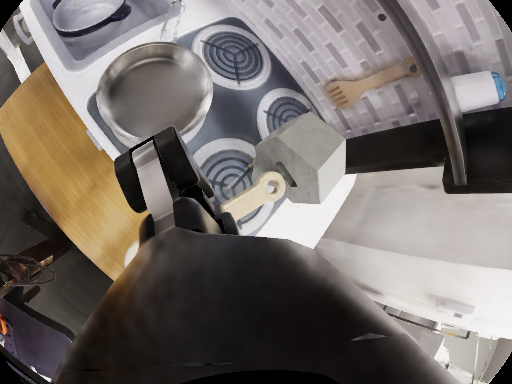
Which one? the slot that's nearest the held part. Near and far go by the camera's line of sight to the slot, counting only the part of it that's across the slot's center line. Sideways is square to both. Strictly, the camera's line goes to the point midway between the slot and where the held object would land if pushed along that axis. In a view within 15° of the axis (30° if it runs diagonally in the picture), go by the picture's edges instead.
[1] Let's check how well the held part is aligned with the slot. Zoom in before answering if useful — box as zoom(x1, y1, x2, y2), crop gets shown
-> zoom(210, 130, 330, 250)
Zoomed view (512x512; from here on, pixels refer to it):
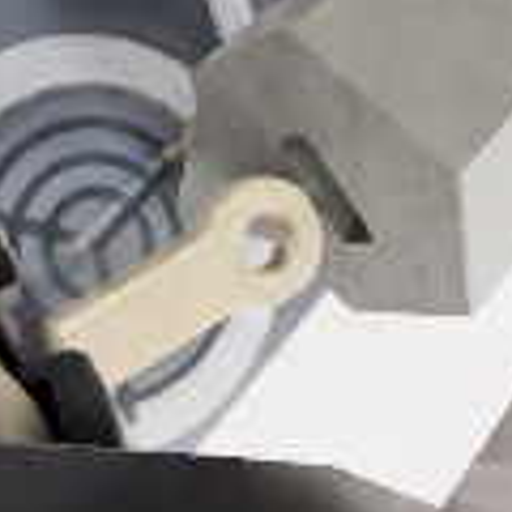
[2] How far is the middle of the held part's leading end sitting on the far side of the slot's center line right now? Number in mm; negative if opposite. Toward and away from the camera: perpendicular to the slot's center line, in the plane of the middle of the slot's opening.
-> 10
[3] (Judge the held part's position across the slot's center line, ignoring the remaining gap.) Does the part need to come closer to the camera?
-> Yes.
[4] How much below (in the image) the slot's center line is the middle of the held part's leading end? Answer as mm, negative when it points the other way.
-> 1
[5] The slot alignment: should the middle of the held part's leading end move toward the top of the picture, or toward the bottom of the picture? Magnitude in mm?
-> 1 mm up
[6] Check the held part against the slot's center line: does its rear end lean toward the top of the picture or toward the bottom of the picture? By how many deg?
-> 12° up
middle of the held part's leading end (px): (307,212)
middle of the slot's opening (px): (325,191)
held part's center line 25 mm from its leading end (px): (217,266)
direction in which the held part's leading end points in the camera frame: [0.81, -0.48, 0.35]
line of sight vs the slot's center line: 60°
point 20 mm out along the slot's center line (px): (264,251)
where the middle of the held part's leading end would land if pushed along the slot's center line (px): (312,208)
